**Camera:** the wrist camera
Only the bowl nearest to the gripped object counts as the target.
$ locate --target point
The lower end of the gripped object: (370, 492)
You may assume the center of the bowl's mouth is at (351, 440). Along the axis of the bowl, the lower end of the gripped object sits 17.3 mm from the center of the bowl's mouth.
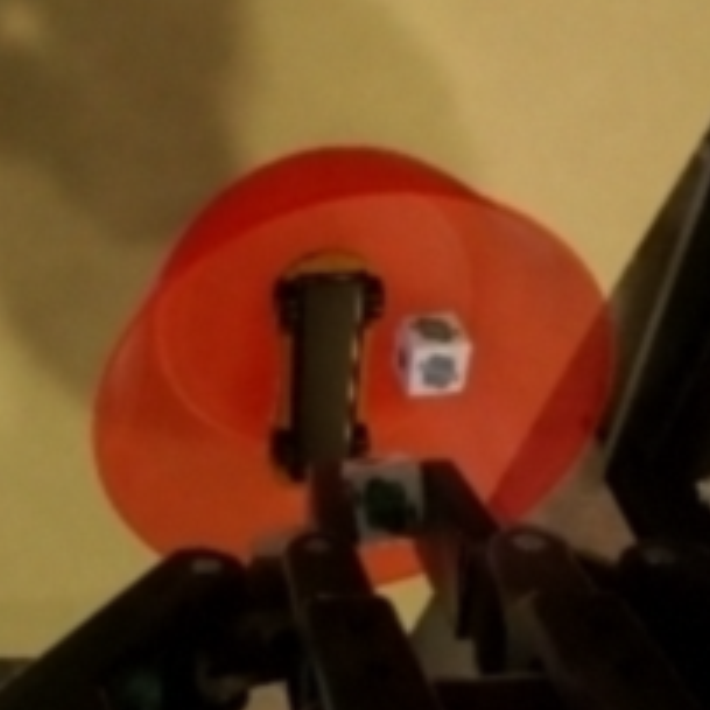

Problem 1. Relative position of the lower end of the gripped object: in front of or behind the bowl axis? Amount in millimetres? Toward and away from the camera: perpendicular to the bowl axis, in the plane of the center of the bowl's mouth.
behind, 0.3 mm

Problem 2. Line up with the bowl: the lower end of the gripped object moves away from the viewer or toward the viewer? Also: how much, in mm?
toward, 0.3 mm

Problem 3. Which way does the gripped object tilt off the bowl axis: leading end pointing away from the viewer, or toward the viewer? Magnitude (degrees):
away, 36°

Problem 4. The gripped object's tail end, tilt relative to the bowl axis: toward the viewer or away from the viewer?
toward
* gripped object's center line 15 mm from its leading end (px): (383, 504)
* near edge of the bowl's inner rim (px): (283, 215)
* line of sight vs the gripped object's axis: 14°
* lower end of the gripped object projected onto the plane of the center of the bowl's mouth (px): (354, 440)
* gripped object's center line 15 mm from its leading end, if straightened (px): (385, 544)
